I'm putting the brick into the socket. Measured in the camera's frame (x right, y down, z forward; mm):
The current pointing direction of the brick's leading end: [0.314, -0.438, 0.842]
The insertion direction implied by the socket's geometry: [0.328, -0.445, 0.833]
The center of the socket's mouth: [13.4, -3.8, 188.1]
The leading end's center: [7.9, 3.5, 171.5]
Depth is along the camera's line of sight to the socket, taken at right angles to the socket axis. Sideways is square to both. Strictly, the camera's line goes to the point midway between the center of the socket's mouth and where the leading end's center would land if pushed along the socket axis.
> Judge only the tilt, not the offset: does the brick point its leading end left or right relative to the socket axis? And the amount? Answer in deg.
left, 1°
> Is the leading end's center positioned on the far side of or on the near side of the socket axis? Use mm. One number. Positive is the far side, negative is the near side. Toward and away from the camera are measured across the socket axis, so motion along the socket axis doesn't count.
-1.5
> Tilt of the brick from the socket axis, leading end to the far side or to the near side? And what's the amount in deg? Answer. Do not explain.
far side, 1°
